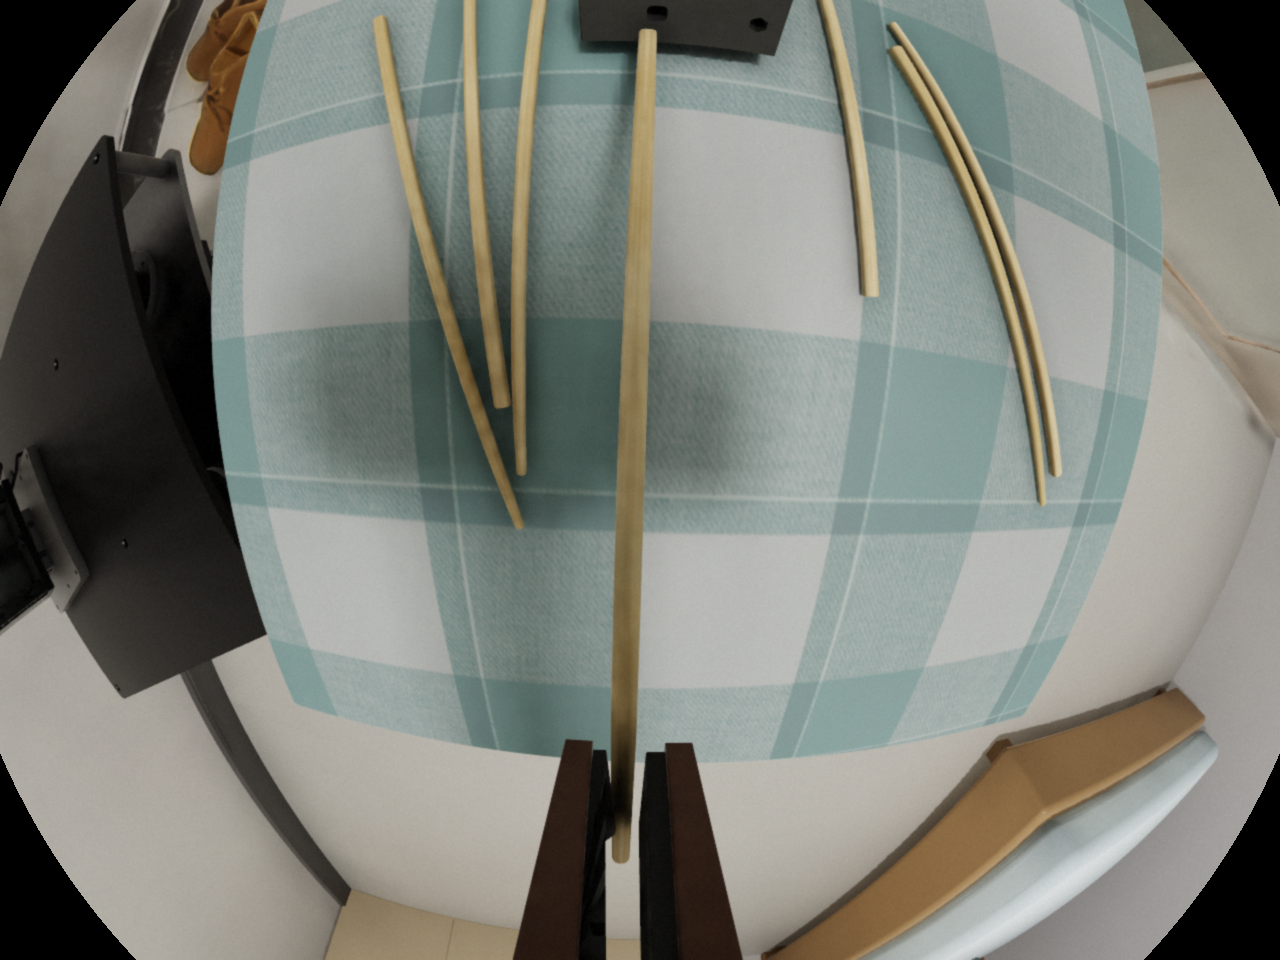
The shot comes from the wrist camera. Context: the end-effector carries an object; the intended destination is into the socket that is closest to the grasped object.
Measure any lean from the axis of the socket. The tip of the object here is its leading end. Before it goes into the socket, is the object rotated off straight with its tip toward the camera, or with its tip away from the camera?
It's rotated with its tip away from the camera.
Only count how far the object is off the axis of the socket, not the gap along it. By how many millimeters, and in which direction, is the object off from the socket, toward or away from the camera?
5.2 mm away from the camera
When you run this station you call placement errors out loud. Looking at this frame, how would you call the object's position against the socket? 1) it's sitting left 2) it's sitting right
1
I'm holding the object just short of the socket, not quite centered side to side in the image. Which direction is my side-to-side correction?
Rightward.
